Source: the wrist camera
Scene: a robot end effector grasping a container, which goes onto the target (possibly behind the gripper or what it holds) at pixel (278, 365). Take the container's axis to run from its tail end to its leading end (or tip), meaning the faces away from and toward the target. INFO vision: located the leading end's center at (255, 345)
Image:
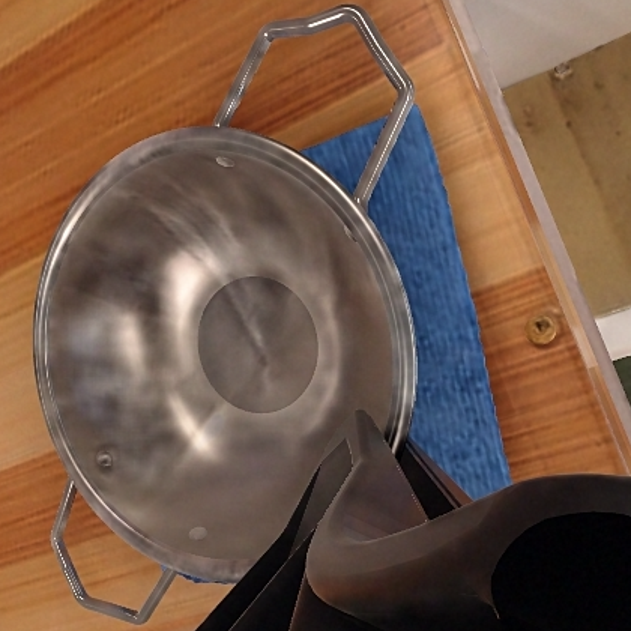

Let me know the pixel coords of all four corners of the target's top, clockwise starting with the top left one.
(74, 228), (423, 99), (535, 537), (161, 582)
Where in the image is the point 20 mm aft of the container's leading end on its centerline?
(212, 354)
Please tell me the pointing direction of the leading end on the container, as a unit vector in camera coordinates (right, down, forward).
[0.48, -0.11, 0.87]
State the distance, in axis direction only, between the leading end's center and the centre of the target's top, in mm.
10.3
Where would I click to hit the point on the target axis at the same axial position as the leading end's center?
(266, 369)
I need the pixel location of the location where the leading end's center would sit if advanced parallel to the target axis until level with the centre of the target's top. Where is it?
(268, 342)
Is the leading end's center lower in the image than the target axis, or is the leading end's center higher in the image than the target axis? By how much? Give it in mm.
6.7 mm higher
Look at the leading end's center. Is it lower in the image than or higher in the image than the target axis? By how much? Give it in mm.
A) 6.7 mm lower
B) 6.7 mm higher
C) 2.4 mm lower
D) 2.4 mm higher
B
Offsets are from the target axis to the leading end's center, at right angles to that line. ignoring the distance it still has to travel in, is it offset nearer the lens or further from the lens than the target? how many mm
further from the lens, 1.2 mm
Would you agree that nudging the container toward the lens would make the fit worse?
No
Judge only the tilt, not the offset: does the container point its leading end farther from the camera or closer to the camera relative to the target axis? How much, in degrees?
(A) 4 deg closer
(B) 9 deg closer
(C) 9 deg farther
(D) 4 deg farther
B
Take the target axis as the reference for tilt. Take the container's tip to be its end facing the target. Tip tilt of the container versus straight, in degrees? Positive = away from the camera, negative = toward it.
-9°
